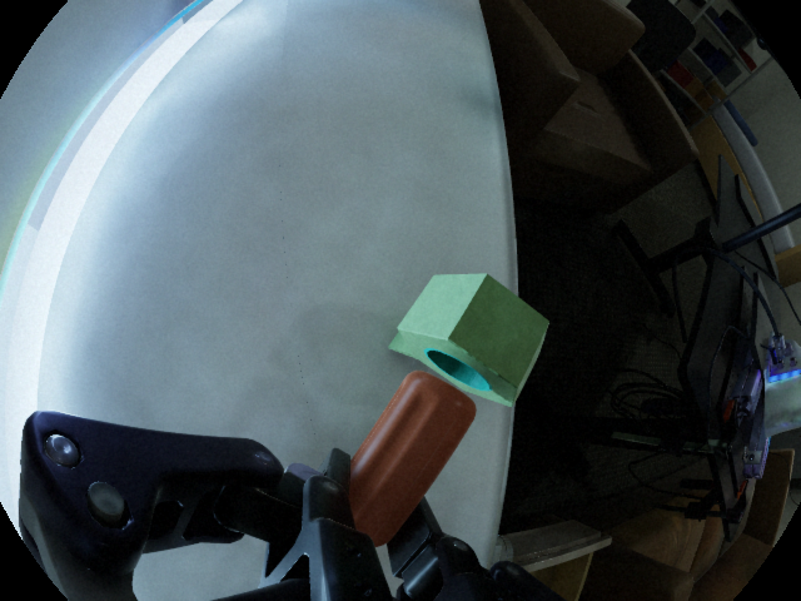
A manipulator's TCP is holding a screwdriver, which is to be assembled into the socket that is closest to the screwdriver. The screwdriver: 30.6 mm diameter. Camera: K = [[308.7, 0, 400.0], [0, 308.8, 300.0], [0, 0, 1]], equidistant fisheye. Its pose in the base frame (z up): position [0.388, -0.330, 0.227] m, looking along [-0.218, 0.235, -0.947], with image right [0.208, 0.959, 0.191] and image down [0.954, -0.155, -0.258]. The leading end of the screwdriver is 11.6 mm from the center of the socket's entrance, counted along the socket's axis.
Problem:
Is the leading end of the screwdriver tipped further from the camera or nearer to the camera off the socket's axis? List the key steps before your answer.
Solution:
If it were straight, the screwdriver would be seen about 80° from end-on
It's seen about 84° from end-on
Its back end leans 84 - 80 = 4° further from the camera, so its leading end points nearer to the camera
Final answer: Nearer

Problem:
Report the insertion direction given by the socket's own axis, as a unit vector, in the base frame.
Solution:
[-0.69, 0.73, 0.00]

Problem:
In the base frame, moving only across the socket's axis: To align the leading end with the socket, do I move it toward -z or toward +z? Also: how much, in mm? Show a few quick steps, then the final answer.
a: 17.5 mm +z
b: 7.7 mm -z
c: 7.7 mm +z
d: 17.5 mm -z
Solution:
Move to the right ≈ 0.3 mm, along [0.70, 0.66, 0.29]
Move further from the camera ≈ 18.3 mm, along [0.21, 0.20, -0.96]
z: 0.3 × 0.29 + 18.3 × -0.96 = -17.5 mm
Final answer: d

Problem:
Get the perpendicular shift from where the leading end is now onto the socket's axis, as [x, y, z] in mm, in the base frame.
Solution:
[4.0, 3.8, -17.4]

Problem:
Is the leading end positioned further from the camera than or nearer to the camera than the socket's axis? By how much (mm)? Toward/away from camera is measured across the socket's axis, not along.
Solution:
Hard to tell from this view: probably between 27.0 mm nearer and 16.0 mm nearer. A closer look or another angle would help.

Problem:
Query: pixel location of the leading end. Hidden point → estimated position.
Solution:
(446, 386)

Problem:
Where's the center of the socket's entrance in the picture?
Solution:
(457, 370)

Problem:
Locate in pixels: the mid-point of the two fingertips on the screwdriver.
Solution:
(369, 490)

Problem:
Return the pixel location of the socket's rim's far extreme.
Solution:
(453, 377)

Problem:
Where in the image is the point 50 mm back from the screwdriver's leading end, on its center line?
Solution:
(375, 494)

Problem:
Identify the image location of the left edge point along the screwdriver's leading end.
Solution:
(416, 368)

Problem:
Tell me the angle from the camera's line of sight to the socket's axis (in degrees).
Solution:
76°

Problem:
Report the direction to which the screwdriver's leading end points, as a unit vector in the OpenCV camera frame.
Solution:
[0.54, -0.80, 0.25]

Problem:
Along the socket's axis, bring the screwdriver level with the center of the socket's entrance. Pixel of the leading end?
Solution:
(462, 360)

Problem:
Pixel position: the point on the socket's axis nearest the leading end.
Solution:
(443, 392)
